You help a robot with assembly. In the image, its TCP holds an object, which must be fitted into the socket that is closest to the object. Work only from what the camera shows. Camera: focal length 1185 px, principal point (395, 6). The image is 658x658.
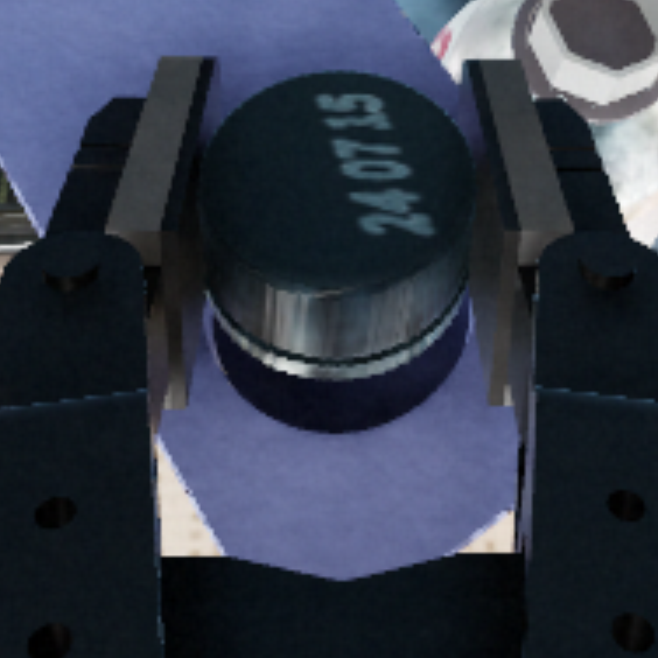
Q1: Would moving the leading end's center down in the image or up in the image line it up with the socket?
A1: down
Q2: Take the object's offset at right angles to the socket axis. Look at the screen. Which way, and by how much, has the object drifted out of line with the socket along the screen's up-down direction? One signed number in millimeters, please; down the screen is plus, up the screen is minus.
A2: -1.6 mm
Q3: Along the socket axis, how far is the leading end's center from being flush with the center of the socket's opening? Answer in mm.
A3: Can't tell exactly when looking along the axis: probably 5 to 21 mm. A look from the side would settle it.
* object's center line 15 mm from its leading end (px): (341, 181)
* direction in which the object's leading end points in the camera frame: [-0.06, 0.70, 0.71]
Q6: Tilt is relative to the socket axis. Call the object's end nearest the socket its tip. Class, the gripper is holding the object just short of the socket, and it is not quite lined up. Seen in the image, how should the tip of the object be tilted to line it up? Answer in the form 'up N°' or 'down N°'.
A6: up 20°
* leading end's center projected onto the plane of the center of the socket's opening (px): (338, 276)
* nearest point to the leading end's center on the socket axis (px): (338, 272)
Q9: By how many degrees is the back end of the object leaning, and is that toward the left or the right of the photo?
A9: 2°, toward the right.
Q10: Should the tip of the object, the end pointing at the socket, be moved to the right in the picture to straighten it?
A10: Yes
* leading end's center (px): (337, 258)
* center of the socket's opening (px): (340, 289)
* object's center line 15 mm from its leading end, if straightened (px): (334, 226)
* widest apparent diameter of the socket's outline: 280 px
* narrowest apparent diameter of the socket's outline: 269 px
